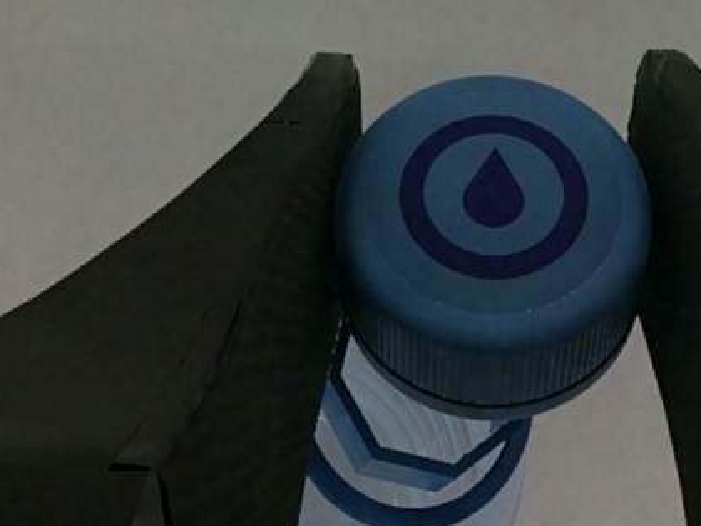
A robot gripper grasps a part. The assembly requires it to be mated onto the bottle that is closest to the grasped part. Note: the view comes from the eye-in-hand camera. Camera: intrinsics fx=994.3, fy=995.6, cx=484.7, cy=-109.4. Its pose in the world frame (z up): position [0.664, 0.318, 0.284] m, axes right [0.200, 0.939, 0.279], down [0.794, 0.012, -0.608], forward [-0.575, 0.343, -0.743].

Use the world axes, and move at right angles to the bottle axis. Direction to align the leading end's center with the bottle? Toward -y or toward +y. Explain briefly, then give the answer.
Move to the right ≈ -0.2 mm, along [0.21, 0.98, 0.00]
Move toward the bottom of the picture ≈ 3.3 mm, along [0.98, -0.21, 0.00]
y: -0.2 × 0.98 + 3.3 × -0.21 = -0.9 mm
Final answer: -y
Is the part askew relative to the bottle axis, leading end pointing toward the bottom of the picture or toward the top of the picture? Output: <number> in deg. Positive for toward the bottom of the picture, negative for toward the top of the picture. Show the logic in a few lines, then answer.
Leading end at (490, 265)
10 mm back along its center line: (492, 211)
If it were straight, that would be at (519, 231)
The difference has a component of 20.1 px toward the top of the picture
At about 10.11 px/mm, that's 20.1 / 10.11 = 2.0 mm
Its back end leans asin(2.0 / 10) = 12° that way, so its leading end points toward the bottom of the picture
Final answer: 12
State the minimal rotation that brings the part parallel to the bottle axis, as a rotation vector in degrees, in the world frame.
[-12, 14, 0]
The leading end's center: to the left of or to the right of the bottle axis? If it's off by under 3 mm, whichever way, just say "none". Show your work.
Leading end at (490, 265), bottle at (433, 356)
Gap along the axis ≈ 22.9 mm
Pushed straight on, it lands at (436, 327)
Its miss has a component of 2.0 px to the right
Scale that way ≈ 8.09 px/mm
Offset = 2.0 / 8.09 = 0.2 mm
Final answer: none
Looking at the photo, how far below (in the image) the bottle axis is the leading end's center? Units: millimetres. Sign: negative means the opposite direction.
-3.3
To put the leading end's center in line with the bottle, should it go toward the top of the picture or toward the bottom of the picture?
down
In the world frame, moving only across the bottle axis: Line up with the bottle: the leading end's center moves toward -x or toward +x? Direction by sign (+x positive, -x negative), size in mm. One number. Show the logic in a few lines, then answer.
Move to the right ≈ -0.2 mm, along [0.21, 0.98, 0.00]
Move toward the bottom of the picture ≈ 3.3 mm, along [0.98, -0.21, 0.00]
x: -0.2 × 0.21 + 3.3 × 0.98 = 3.2 mm
Final answer: 3.2
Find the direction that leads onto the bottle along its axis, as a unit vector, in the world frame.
[0.00, 0.00, -1.00]
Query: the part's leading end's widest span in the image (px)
302 px
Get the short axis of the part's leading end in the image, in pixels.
279 px
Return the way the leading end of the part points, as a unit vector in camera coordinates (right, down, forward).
[-0.02, 0.77, 0.63]
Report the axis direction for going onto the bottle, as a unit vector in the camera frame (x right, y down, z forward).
[-0.28, 0.61, 0.74]
